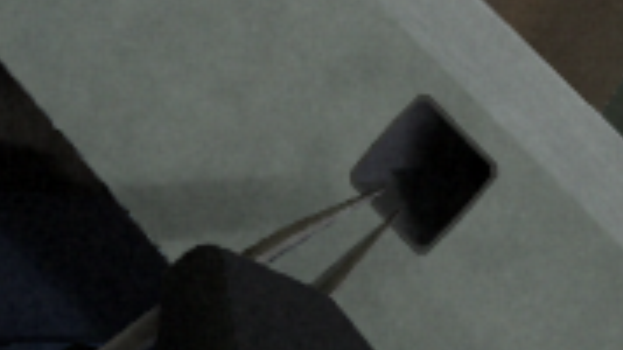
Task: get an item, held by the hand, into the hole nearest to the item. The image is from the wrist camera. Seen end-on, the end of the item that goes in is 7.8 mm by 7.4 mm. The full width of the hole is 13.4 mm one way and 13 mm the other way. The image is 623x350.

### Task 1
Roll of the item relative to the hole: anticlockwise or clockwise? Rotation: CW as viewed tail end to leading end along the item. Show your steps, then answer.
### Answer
Across its leading end, its midline runs from (384, 185) to (402, 211)
Matched to the hole, that would run from (381, 187) to (404, 209)
So it's rolled about 13° clockwise
Answer: clockwise
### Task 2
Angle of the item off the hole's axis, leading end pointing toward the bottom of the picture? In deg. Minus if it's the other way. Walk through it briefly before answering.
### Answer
Leading end at (393, 198)
30 mm back along its center line: (307, 262)
If it were straight, that would be at (267, 214)
The difference has a component of 51.4 px toward the bottom of the picture
At about 11.43 px/mm, that's 51.4 / 11.43 = 4.5 mm
Its tail end leans asin(4.5 / 30) = 9° that way, so its leading end points toward the top of the picture
Answer: -9
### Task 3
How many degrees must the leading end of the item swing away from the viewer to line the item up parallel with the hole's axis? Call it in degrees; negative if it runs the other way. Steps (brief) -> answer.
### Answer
Leading end at (393, 198)
30 mm back along its center line: (307, 262)
If it were straight, that would be at (267, 214)
The difference has a component of 33.0 px toward the viewer
At about 10.17 px/mm, that's 33.0 / 10.17 = 3.2 mm
Its tail end leans asin(3.2 / 30) = 6° that way, so its leading end points away from the viewer
Answer: -6
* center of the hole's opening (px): (422, 174)
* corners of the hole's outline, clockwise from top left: (422, 96), (496, 171), (422, 253), (350, 176)
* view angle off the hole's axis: 21 degrees
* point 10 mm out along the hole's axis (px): (391, 176)
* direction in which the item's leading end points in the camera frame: [0.20, -0.03, 0.98]
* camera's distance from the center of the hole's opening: 14.8 cm
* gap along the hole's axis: 9.8 mm
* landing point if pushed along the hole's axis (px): (423, 194)
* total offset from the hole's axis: 2.4 mm
